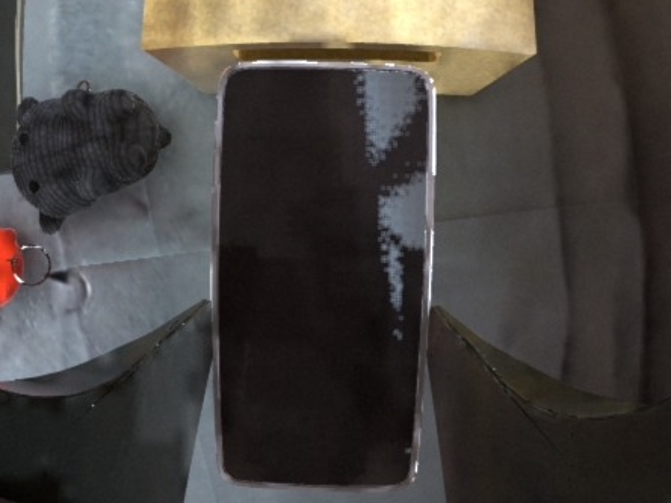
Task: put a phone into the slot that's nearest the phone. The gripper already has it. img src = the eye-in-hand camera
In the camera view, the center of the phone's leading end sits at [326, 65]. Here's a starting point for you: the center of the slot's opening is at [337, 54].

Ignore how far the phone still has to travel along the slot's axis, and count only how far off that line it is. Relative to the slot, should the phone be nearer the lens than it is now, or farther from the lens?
Farther
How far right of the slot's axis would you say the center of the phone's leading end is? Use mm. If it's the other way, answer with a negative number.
-3
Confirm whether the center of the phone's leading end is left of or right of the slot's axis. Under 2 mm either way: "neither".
left
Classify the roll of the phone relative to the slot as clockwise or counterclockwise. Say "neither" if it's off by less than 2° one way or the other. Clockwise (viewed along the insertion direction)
neither
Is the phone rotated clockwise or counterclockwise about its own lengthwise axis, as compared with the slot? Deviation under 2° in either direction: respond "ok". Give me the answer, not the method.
ok
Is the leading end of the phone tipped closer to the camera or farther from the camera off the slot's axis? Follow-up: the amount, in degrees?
farther, 4°
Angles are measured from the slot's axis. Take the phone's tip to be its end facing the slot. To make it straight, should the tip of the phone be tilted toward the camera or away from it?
The tip should be tilted 4° toward the camera.
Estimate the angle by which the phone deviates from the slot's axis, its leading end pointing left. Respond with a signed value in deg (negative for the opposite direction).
-1
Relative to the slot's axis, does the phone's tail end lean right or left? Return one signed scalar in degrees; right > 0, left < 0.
-1
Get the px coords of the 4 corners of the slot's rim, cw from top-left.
[231, 50], [442, 52], [434, 62], [239, 60]
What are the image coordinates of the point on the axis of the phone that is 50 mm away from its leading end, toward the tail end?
[322, 223]
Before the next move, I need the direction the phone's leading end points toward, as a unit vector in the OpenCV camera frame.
[0.03, -1.00, -0.06]
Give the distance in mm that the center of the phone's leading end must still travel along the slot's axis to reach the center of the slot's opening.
8 mm
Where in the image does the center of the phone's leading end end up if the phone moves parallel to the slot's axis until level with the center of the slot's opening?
[327, 42]
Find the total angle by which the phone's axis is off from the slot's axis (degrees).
4°
